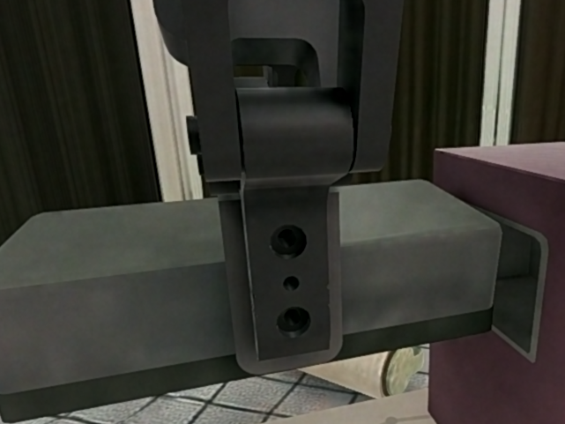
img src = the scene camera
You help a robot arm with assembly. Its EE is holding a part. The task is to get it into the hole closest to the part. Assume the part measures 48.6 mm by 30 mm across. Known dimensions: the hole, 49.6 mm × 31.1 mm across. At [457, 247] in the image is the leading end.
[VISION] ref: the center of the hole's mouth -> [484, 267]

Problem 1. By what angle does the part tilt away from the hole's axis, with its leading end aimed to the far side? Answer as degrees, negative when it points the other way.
0
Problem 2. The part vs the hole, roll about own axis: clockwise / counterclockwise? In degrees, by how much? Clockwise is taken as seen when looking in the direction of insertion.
5° clockwise
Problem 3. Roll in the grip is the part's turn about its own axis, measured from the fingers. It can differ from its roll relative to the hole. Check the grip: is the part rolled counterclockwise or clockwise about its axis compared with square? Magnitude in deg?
2° clockwise
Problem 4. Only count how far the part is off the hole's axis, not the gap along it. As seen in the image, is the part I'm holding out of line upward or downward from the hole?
upward
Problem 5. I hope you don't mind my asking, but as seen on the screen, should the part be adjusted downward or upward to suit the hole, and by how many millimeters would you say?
Downward, 7.0 mm
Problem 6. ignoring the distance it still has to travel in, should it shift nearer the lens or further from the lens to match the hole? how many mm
nearer the lens, 0.9 mm
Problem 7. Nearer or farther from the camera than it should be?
farther
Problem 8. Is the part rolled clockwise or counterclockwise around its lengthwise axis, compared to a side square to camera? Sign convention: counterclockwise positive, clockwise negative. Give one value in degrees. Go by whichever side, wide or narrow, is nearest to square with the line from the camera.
-25
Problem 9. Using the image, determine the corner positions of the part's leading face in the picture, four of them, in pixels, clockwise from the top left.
[427, 178], [507, 225], [495, 331], [423, 262]
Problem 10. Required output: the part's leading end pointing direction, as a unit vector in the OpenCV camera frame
[0.95, -0.13, 0.28]
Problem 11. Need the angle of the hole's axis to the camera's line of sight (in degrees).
60
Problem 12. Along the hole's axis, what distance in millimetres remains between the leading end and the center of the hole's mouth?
7.1 mm
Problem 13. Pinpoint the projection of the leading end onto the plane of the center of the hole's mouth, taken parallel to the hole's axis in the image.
[479, 244]
